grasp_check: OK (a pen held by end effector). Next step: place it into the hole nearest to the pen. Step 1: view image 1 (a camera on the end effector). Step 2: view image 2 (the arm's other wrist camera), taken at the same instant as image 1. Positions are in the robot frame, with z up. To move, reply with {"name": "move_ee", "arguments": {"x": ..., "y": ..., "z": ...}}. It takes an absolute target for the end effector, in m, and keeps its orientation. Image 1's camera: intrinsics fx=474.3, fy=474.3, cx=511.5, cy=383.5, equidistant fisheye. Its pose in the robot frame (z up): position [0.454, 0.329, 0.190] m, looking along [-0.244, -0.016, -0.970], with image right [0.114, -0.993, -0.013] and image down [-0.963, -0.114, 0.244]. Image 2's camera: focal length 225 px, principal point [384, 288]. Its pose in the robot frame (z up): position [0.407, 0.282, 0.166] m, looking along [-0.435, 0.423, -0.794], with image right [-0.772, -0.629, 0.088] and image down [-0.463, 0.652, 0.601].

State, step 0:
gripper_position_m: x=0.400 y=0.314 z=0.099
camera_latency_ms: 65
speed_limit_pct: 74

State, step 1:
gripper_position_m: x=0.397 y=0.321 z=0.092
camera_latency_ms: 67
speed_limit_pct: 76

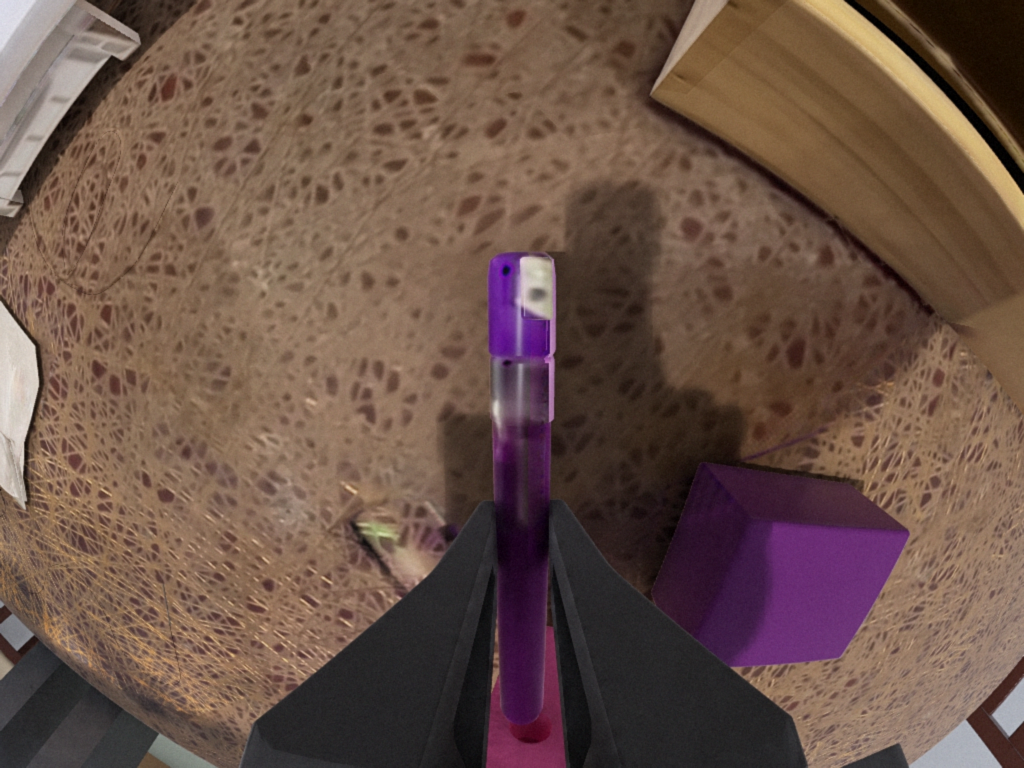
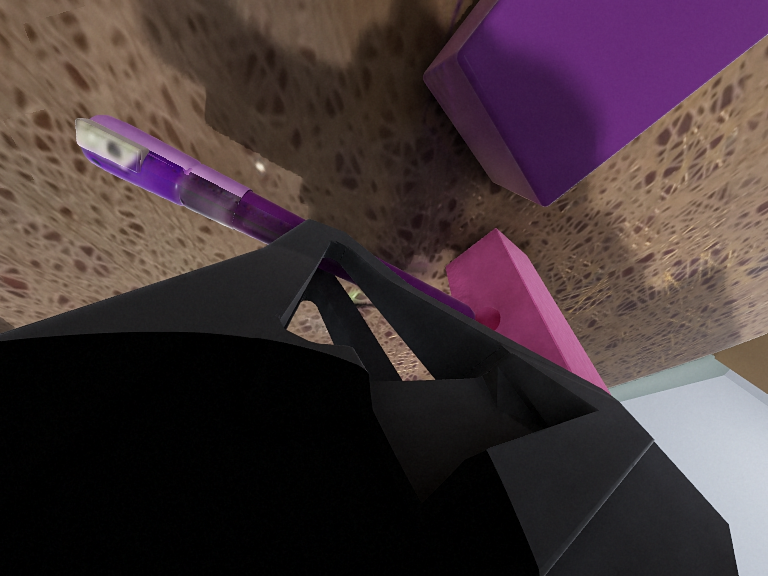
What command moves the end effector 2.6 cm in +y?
{"name": "move_ee", "arguments": {"x": 0.397, "y": 0.347, "z": 0.092}}

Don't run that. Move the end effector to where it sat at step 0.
{"name": "move_ee", "arguments": {"x": 0.400, "y": 0.314, "z": 0.099}}
